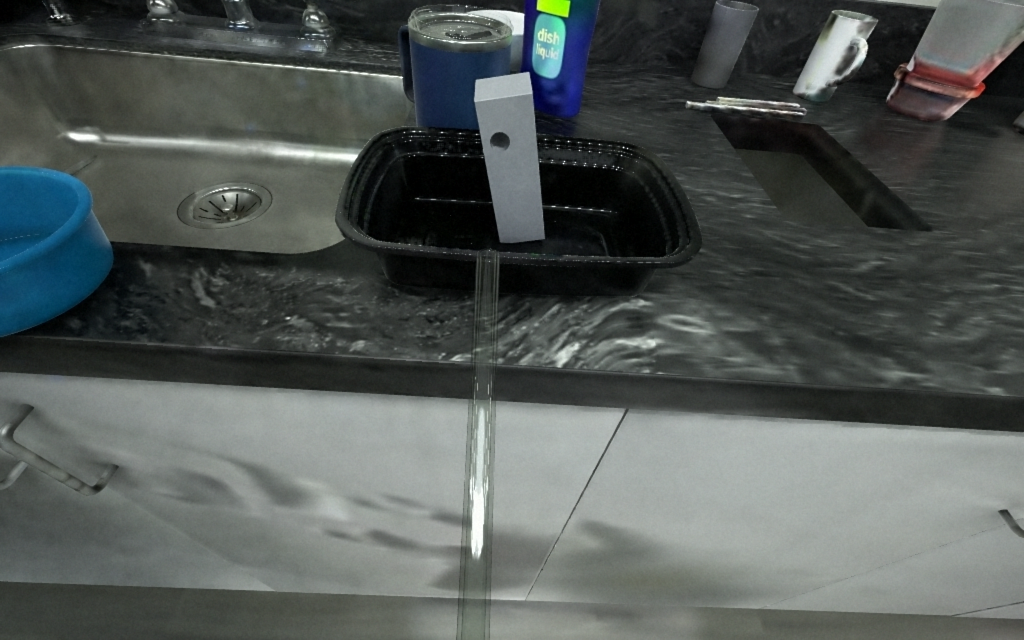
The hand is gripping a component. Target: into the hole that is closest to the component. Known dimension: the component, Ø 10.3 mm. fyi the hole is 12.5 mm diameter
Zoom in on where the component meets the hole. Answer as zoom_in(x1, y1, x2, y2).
zoom_in(350, 70, 650, 370)
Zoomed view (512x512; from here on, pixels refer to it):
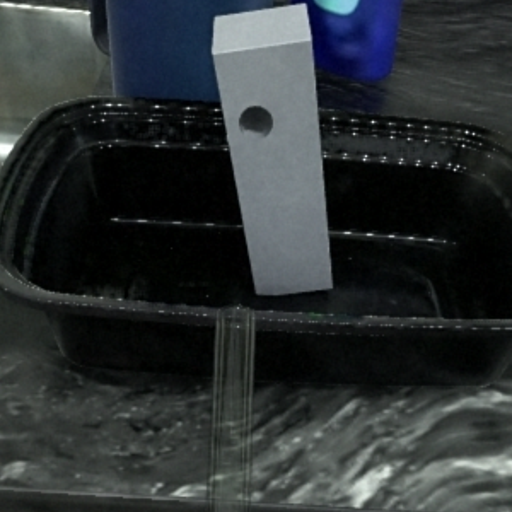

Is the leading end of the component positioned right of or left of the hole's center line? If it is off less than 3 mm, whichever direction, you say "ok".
left

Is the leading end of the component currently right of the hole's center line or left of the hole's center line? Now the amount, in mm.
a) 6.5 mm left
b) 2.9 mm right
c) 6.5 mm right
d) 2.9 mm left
a

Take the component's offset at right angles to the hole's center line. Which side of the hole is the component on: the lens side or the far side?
the lens side

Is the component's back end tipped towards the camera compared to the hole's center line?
no

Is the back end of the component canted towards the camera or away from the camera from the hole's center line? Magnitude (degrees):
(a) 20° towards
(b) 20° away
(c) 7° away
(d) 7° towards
b

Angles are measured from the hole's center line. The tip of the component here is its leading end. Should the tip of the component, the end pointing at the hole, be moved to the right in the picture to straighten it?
No

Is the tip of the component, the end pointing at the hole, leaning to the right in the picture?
Yes
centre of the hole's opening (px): [255, 123]
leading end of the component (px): [235, 314]
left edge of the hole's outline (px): [238, 122]
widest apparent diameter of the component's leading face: 40 px
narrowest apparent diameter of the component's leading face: 21 px
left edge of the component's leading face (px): [215, 314]
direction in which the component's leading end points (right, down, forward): [0.01, -0.92, 0.39]
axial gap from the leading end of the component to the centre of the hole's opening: 113.1 mm
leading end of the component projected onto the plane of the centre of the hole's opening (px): [238, 116]
